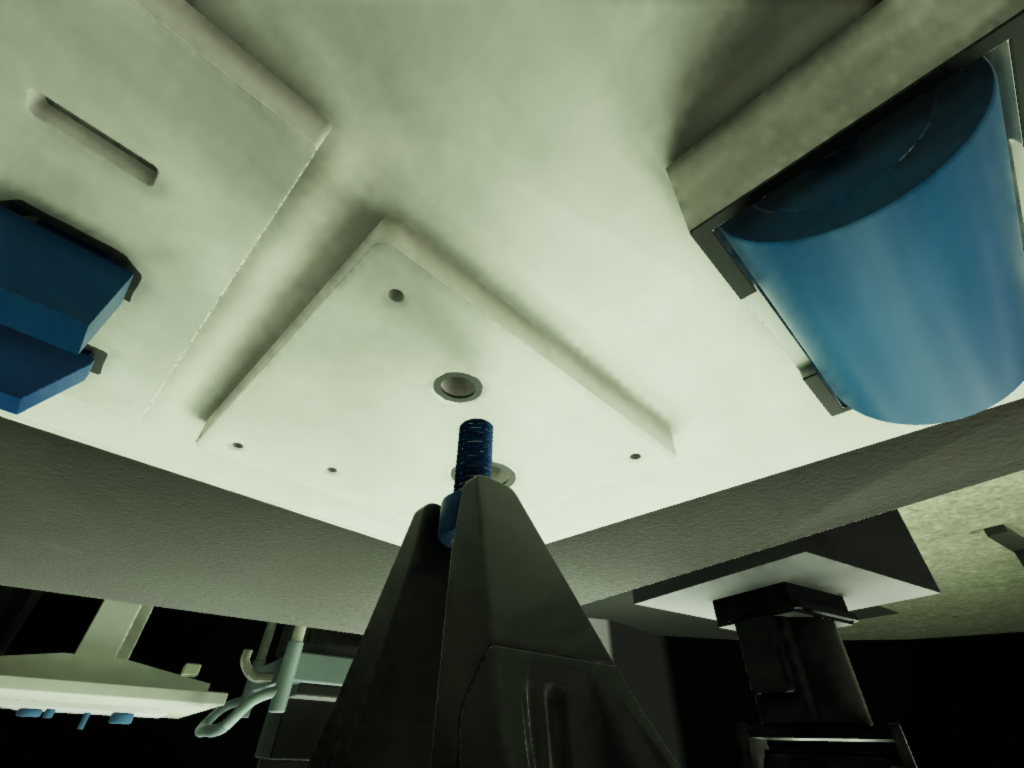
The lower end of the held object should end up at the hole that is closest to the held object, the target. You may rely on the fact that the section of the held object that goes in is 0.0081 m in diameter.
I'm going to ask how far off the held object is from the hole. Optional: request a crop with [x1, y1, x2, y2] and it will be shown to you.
[370, 350, 540, 520]
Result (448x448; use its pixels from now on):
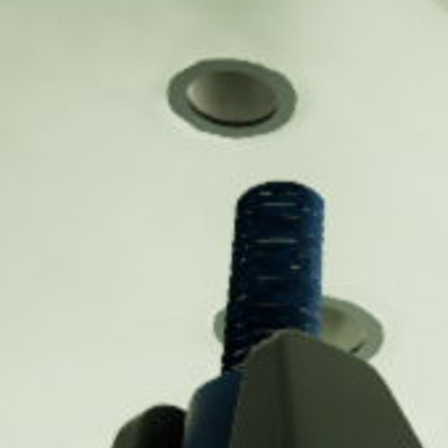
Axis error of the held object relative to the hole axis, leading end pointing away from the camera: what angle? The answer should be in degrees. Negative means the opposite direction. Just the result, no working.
3
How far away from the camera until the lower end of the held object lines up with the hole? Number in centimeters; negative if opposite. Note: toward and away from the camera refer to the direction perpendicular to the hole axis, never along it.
0.20
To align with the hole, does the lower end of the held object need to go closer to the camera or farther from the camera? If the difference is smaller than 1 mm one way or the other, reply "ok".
Farther
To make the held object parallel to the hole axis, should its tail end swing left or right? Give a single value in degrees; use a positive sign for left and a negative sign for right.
1
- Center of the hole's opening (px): (232, 100)
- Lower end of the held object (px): (280, 204)
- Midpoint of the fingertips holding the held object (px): (249, 395)
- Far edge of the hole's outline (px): (230, 127)
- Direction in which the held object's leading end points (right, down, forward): [0.00, -0.75, 0.66]
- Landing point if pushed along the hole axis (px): (290, 94)
